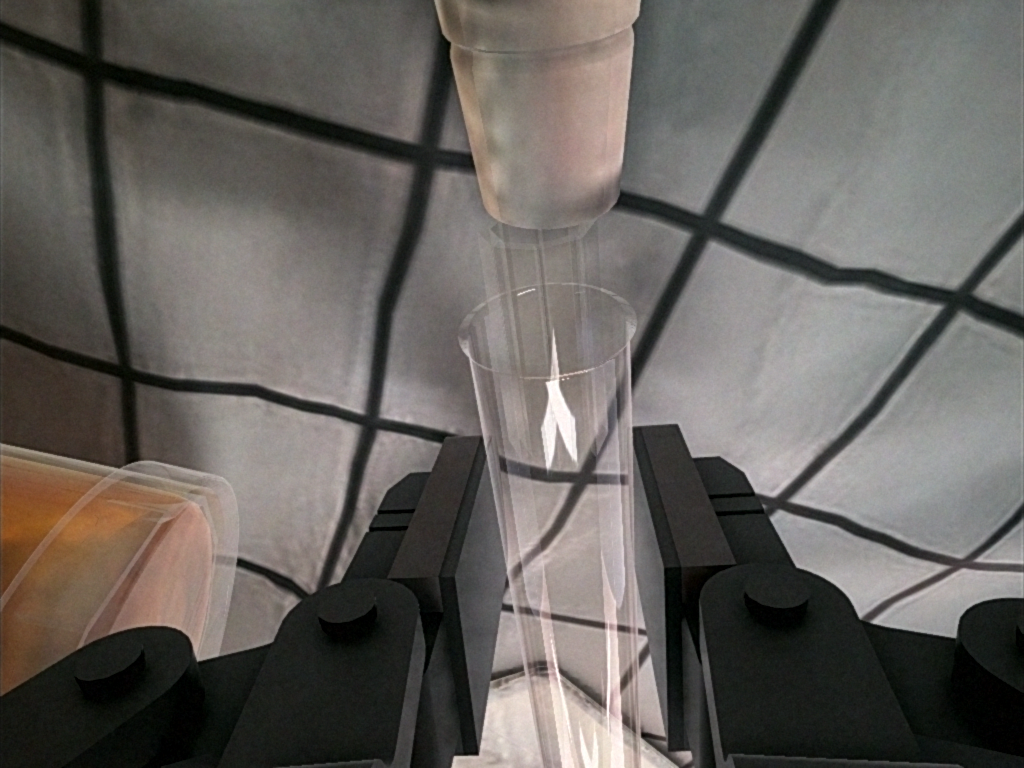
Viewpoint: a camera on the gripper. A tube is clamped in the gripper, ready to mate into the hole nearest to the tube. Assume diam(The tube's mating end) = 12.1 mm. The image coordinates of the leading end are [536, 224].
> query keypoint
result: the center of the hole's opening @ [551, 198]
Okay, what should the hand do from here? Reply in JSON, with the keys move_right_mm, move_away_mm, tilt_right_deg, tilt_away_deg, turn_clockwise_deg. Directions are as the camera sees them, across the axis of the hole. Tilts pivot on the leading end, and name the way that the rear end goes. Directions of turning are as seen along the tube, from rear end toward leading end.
{"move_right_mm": 1.8, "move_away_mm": 3.1, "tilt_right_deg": -1, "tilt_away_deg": 5, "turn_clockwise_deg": 0}
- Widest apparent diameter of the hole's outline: 121 px
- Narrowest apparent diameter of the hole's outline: 54 px
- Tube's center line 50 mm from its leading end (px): [569, 544]
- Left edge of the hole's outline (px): [490, 203]
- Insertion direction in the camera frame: [-0.09, -0.76, -0.64]
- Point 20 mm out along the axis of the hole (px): [560, 344]
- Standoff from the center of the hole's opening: 1.4 mm
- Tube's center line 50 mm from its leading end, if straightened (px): [560, 523]
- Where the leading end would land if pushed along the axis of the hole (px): [535, 212]
